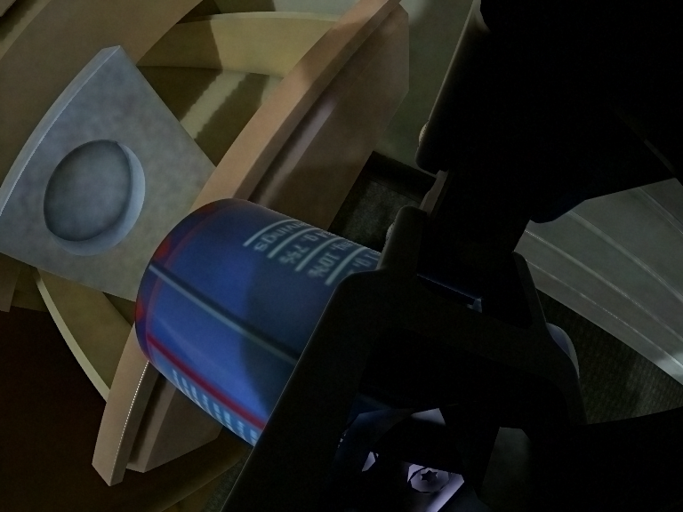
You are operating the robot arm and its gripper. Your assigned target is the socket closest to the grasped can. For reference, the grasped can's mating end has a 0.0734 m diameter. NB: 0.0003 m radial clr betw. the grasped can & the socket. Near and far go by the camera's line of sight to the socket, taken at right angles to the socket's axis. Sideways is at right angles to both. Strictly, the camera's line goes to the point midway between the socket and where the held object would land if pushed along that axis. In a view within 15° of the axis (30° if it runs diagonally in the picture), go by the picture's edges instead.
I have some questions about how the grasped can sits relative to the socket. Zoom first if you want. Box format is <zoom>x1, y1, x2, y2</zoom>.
<zoom>40, 40, 460, 460</zoom>
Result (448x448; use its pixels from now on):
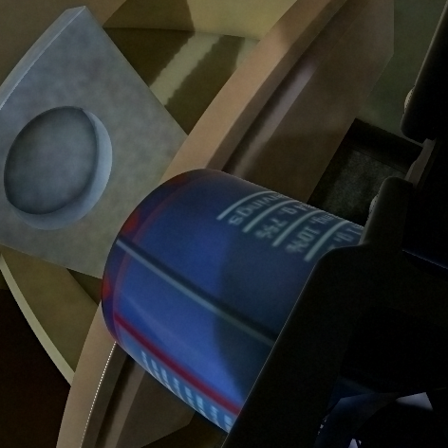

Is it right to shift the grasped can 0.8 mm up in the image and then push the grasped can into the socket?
No. That move goes the wrong way. Tilt the grasped can's tail end 2.3° down in the image and 2.6° farther from the camera, pivoting on its leading end. Move the grasped can 0.8 mm down in the image. Then push it straight in.
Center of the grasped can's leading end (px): x=185, y=267
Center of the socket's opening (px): x=61, y=170
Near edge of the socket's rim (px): x=20, y=131
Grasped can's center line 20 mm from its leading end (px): x=227, y=293
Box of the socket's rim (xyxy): [3, 106, 112, 229]
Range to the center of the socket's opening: 20.2 cm
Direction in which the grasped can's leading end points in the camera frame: [-0.88, -0.37, 0.29]
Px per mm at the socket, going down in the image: 1.7
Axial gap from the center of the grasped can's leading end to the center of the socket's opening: 112.8 mm
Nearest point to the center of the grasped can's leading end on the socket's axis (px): x=183, y=269
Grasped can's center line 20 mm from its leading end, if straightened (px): x=226, y=295
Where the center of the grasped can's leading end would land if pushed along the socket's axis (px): x=62, y=169
